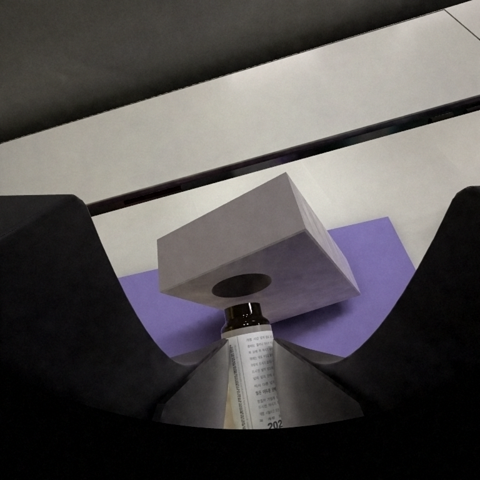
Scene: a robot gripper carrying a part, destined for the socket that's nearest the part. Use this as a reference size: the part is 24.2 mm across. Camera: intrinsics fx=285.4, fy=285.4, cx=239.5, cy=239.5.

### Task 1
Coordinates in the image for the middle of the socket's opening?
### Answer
(241, 286)
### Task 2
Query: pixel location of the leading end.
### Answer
(241, 307)
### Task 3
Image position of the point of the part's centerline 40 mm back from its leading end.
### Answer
(258, 398)
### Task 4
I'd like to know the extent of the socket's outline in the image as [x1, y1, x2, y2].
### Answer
[211, 273, 271, 297]
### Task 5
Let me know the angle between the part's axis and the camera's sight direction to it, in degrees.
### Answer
79.7 degrees
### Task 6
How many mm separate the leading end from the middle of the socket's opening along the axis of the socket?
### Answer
6 mm
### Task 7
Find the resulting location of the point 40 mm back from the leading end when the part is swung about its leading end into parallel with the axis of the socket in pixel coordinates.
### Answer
(259, 398)
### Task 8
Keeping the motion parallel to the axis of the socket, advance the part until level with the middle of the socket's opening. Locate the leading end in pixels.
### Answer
(239, 295)
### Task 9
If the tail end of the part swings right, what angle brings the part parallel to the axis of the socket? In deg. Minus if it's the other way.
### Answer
0.6
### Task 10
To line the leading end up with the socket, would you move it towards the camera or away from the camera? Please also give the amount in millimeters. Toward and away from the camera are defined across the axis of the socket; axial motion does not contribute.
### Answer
Towards, 11 mm
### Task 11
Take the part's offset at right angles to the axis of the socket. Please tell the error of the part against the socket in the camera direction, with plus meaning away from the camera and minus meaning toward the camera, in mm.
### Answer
+11 mm
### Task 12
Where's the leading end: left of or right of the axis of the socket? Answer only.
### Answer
Left
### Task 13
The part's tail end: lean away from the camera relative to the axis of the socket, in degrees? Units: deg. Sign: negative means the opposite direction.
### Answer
5.9
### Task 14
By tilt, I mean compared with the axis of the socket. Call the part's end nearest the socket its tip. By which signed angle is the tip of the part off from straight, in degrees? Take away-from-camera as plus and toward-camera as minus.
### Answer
-5.9°
